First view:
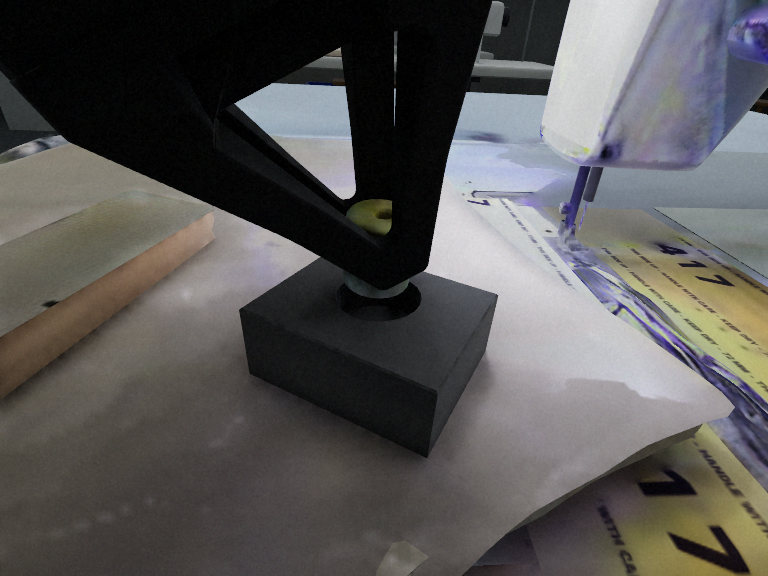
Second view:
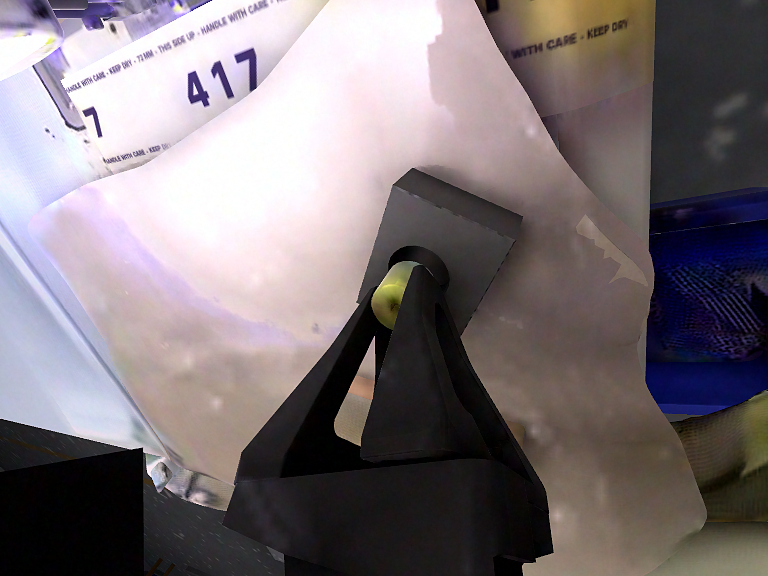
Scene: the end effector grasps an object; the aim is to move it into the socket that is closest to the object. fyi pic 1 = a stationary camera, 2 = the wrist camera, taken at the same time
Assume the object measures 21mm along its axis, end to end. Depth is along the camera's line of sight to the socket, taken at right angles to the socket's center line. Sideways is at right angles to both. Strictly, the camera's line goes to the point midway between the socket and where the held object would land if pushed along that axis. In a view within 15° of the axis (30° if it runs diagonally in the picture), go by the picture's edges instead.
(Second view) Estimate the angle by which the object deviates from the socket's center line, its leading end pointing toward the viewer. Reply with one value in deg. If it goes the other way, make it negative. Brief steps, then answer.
If it were straight, the object would be seen about 37° from end-on
It's seen about 30° from end-on
Its back end leans 37 - 30 = 7° toward the viewer, so its leading end points away from the viewer
Answer: -7
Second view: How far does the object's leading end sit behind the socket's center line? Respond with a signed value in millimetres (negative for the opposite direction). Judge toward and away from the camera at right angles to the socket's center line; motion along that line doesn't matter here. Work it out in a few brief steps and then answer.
The second view: leading end at (411, 283), socket at (418, 274)
The first view: leading end at (376, 277), socket at (378, 295)
Let g be the gap along the axis, d the offset away from the second view's camera, and s the offset to the right in the second view
s ≈ -0.3 mm
In the second view it looks 4.5 mm out along the axis: 0.57 g + 0.82 d = 4.5
In the first view it looks 5.3 mm out along the axis: 0.84 g + 0.32 d - 0.44 s = 5.3
Solving: g = 5.5 mm, d = 1.6 mm
Answer: 1.6
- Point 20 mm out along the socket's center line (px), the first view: (382, 235)
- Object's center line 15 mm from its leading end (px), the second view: (400, 301)
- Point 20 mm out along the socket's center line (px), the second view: (401, 300)
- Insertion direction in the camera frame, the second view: [0.37, -0.51, 0.77]
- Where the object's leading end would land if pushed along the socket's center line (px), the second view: (415, 276)
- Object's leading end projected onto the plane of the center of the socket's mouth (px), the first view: (375, 293)
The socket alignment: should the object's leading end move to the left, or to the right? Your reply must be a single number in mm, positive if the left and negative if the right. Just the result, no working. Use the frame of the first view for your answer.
-1.1
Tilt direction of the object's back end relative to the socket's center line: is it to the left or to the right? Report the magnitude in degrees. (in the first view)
5° right
